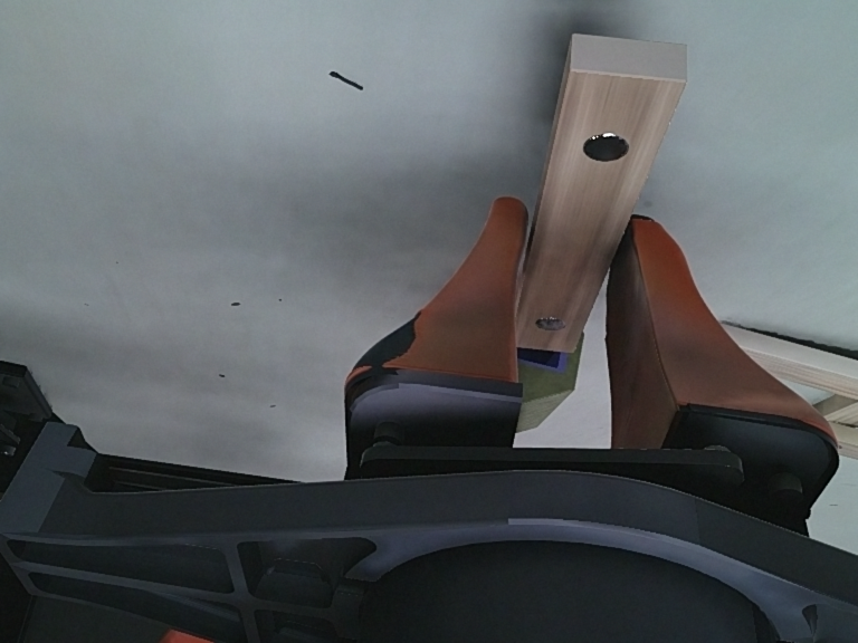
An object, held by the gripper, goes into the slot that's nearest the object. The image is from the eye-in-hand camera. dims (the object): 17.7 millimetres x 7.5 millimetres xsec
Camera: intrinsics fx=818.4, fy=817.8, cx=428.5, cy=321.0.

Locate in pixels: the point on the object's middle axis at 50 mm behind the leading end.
(569, 249)
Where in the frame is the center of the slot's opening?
(529, 347)
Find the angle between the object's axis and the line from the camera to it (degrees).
24 degrees
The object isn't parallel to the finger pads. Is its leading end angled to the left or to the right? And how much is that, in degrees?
0 degrees
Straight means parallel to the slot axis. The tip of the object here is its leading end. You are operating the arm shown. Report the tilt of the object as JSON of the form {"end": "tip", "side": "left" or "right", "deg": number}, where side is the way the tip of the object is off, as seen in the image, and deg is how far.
{"end": "tip", "side": "right", "deg": 6}
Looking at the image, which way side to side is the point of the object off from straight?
Right
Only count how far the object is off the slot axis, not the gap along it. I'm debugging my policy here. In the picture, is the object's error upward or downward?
Downward
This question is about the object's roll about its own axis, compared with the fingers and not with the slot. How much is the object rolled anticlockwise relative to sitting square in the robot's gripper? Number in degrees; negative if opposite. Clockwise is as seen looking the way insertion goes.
1
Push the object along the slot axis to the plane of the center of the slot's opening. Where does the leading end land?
(526, 360)
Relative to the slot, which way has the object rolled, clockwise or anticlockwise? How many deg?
Anticlockwise, 6 degrees
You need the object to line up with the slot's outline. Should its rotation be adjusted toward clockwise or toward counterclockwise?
It should be adjusted toward clockwise.
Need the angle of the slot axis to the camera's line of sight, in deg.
23 degrees
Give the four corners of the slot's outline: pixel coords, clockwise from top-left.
(502, 327), (562, 342), (557, 368), (496, 352)
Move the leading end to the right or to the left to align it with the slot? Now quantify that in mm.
Right, 1 mm
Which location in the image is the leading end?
(542, 338)
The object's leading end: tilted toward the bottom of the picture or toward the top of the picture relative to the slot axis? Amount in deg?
Down, 4 degrees
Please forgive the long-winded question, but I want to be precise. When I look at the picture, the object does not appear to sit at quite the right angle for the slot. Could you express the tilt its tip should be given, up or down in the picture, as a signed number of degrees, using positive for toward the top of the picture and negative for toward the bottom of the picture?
+4°
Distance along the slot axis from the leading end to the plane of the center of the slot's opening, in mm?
20 mm
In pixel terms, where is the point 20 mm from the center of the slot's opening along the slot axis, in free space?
(545, 324)
